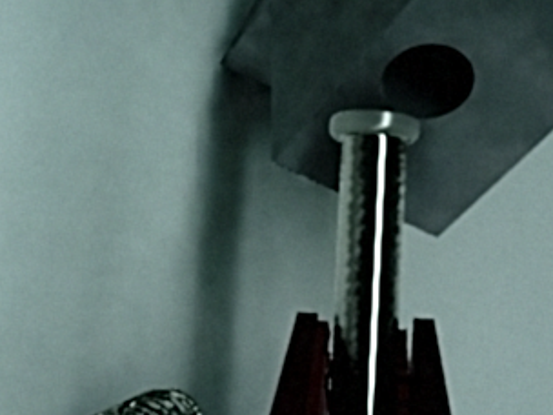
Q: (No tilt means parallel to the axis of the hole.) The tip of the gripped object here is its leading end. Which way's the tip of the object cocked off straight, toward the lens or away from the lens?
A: Toward
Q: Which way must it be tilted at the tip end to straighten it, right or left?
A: left
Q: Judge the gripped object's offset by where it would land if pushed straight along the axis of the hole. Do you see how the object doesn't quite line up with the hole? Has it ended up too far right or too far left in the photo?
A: It's ended up too far left.
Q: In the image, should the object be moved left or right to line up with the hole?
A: Right
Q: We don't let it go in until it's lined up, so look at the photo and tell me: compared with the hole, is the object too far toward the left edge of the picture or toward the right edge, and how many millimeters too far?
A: Toward the left edge, 11 mm
